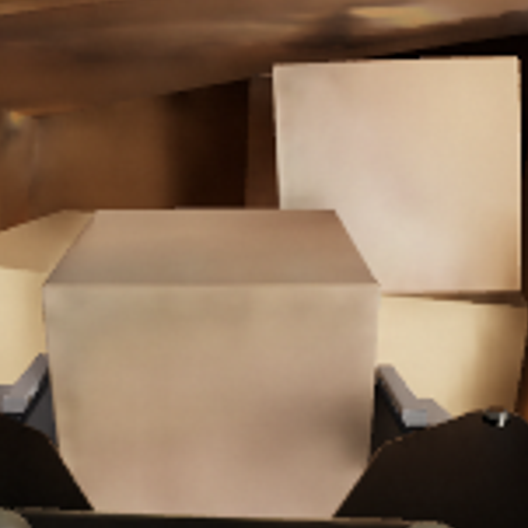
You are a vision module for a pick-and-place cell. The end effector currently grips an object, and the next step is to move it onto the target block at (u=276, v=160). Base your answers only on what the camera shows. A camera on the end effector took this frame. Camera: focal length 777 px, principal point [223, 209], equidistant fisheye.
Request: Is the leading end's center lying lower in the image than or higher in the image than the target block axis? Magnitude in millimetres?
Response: lower, 34 mm
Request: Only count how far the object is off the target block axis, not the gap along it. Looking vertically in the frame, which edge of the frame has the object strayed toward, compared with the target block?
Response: The bottom edge
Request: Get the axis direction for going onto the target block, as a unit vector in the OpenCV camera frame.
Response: [0.23, -0.14, 0.96]
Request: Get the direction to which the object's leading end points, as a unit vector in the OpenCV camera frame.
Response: [-0.02, -0.25, 0.97]
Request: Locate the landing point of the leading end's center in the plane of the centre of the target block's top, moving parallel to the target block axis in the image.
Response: [264, 264]
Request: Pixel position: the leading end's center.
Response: [218, 318]
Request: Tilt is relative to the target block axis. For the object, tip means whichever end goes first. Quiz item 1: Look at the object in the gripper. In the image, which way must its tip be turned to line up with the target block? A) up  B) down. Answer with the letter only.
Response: B
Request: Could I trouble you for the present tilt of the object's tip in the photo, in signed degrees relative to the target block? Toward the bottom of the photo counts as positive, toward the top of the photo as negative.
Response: -6°
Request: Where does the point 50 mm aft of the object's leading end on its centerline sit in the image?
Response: [220, 419]
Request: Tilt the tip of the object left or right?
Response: Right
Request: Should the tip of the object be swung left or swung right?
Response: It should be swung right.
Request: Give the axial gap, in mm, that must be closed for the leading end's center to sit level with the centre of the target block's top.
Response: Hard to tell from nearly end-on: roughly 46 to 72 mm. A side view would settle it.
